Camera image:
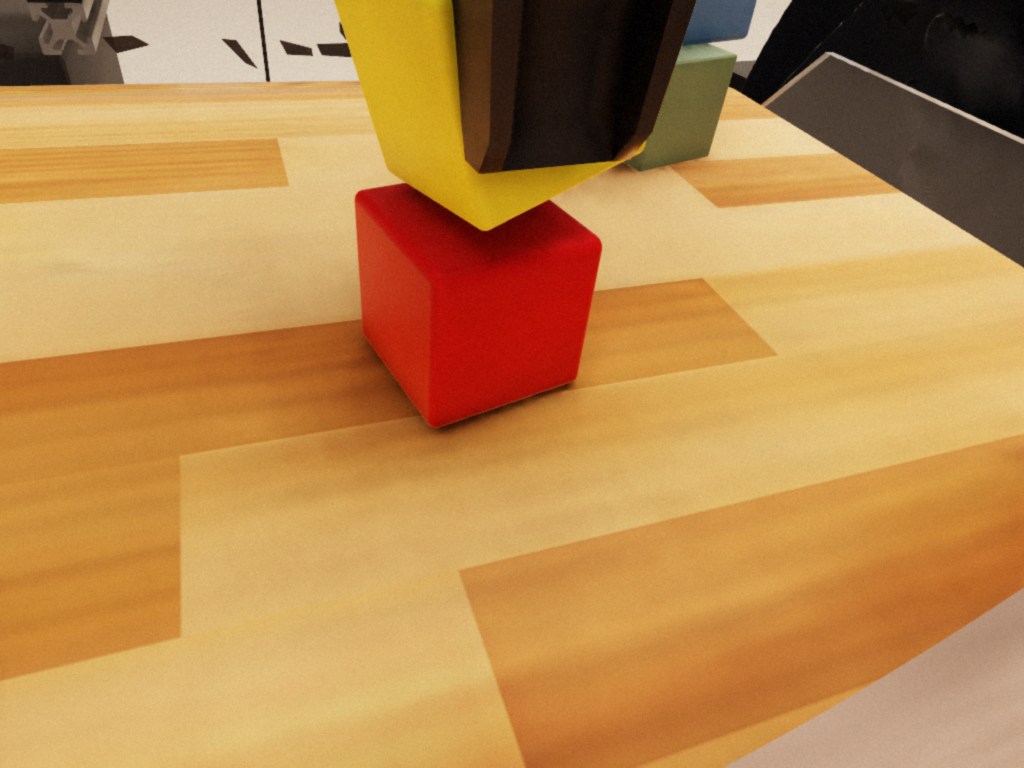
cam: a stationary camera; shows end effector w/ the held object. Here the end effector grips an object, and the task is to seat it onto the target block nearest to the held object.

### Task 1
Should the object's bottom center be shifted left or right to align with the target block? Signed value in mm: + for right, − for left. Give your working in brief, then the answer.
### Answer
Bottom at (511, 164), target block at (476, 212)
Gap along the axis ≈ 6.7 mm
Pushed straight on, it lands at (507, 204)
Its miss has a component of 30.6 px right
Scale that way ≈ 6.31 px/mm
Offset = 30.6 / 6.31 = 4.8 mm
Answer: -4.8
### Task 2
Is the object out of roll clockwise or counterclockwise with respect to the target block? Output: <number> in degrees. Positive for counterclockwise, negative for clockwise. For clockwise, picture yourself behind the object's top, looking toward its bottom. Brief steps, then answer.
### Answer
Across its bottom, its midline runs from (431, 202) to (585, 128)
Matched to the target block, that would run from (428, 201) to (588, 130)
So it's rolled about 3° counterclockwise
Answer: 3
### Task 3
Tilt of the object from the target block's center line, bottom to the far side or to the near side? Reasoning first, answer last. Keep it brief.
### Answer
If it were straight, the object would be seen about 67° from end-on
It's seen about 65° from end-on
Its top leans 67 - 65 = 2° to the near side, so its bottom points to the far side
Answer: Far side
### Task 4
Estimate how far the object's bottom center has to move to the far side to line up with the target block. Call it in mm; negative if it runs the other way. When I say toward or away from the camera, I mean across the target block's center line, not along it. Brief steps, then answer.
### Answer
Bottom at (511, 164), target block at (476, 212)
Gap along the axis ≈ 6.7 mm
Pushed straight on, it lands at (507, 204)
Its miss has a component of 10.8 px to the far side
Scale that way ≈ 2.88 px/mm
Offset = 10.8 / 2.88 = 3.8 mm
Answer: -3.8
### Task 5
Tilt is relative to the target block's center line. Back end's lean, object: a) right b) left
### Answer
b
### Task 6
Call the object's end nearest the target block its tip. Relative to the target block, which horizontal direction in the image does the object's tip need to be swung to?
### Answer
Left
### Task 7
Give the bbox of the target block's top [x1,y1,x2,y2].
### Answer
[350, 162, 607, 279]
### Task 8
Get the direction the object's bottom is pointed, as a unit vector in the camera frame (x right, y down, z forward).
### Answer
[0.17, 0.73, 0.67]
